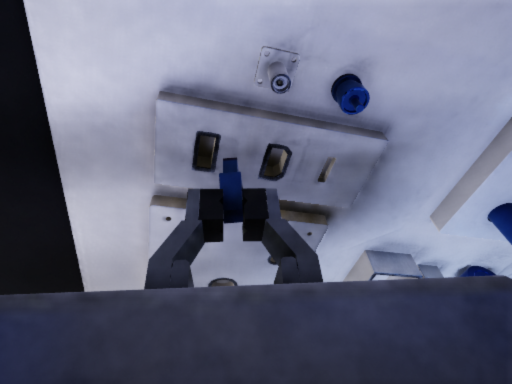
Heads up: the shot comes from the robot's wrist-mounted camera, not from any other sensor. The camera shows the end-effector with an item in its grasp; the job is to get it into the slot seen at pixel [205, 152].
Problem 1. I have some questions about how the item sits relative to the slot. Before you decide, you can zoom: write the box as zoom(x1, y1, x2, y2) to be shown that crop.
zoom(160, 120, 290, 250)
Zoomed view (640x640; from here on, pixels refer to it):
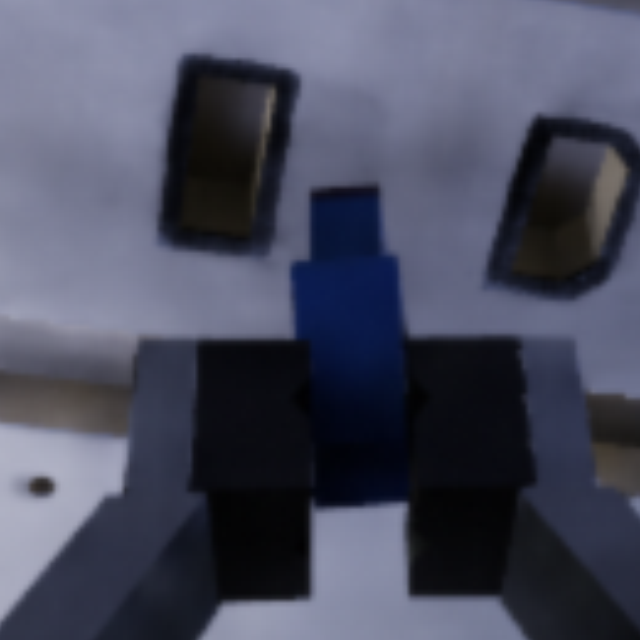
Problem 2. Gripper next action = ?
Swing the item's rear end 9.3° toward the viewer, pivoting on its leading end. Roll it 16.5° clockwise, as seen from its rear end. Move the item 13.1 mm to the left and 1.0 mm toward the viewer. Then slide it straight in.
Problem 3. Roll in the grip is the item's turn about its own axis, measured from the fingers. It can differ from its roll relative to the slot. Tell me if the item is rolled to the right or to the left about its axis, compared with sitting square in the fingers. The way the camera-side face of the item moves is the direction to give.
left
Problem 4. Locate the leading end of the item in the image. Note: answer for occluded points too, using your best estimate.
(355, 253)
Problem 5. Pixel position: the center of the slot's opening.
(225, 161)
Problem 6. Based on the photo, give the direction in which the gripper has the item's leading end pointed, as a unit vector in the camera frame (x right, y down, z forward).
[-0.06, -0.77, 0.63]
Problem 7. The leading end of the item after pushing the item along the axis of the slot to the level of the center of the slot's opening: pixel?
(353, 175)
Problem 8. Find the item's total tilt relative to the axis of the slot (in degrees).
9.3
